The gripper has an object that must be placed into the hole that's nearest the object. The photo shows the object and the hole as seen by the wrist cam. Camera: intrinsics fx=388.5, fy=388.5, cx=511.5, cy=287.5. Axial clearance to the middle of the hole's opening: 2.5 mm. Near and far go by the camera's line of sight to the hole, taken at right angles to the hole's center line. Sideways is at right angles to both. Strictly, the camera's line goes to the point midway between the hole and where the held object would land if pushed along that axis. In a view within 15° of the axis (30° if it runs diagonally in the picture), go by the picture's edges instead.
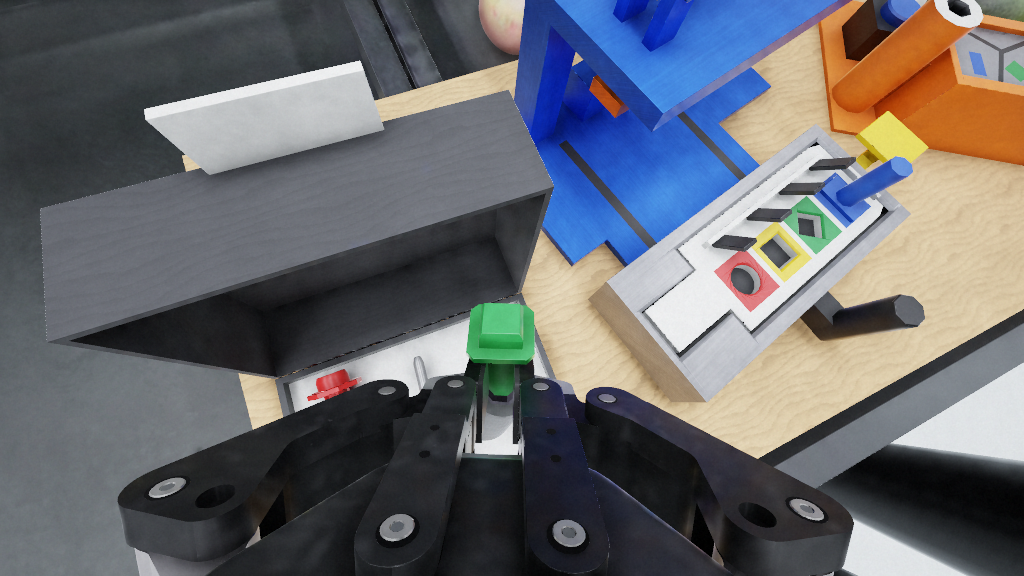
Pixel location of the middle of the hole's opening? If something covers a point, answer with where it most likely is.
[501, 383]

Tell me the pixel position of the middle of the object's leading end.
[501, 381]

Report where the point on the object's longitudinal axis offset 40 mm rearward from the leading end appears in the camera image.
[501, 328]

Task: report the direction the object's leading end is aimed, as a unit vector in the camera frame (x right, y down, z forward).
[-0.02, 0.65, 0.76]

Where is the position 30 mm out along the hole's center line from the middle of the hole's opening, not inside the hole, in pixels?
[516, 356]

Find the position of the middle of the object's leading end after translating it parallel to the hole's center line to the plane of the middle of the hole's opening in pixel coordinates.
[500, 383]

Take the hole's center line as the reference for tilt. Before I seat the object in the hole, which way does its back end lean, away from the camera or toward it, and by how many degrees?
Away from the camera, by 2 degrees.

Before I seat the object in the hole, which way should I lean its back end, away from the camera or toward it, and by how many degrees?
Toward the camera, by 2 degrees.

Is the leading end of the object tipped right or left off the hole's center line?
right

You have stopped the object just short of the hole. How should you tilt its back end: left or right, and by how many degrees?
Right, 13°
